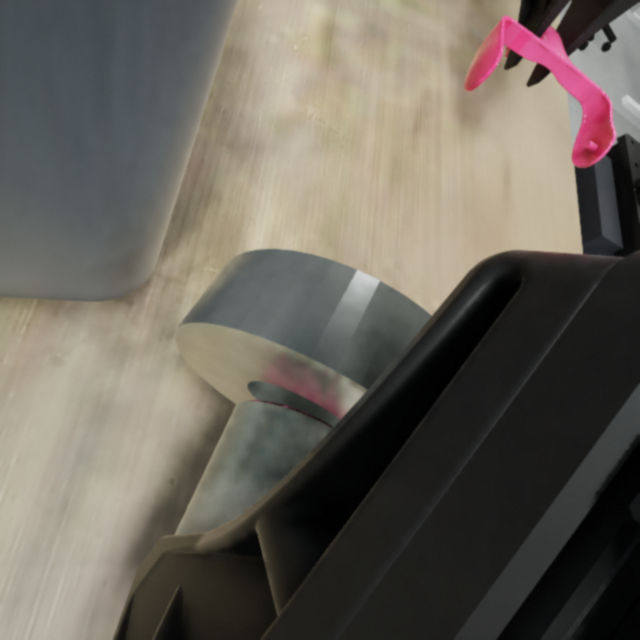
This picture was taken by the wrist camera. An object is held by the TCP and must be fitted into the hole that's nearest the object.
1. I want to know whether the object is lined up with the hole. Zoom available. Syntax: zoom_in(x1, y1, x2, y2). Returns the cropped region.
zoom_in(200, 360, 380, 540)
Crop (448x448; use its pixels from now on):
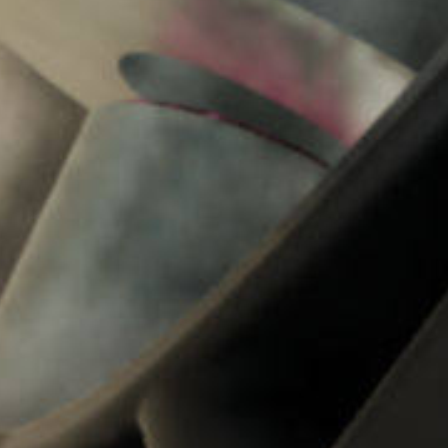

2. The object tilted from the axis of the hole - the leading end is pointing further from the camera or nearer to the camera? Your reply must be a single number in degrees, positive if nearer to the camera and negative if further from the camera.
-4.2

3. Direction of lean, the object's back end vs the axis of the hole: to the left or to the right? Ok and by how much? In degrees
right, 6.8°

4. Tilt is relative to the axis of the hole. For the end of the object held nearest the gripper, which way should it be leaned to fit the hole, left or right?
left

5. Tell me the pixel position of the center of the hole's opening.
(252, 136)

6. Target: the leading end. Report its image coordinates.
(234, 167)

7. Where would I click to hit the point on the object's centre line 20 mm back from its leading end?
(179, 314)

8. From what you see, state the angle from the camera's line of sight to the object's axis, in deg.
74.7°

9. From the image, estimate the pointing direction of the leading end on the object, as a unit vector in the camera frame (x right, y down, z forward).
[0.31, -0.79, 0.52]

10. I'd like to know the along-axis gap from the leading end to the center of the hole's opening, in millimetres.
5.1 mm

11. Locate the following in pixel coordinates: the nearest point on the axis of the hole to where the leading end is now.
(235, 168)

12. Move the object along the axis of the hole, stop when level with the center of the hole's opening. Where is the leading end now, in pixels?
(250, 135)
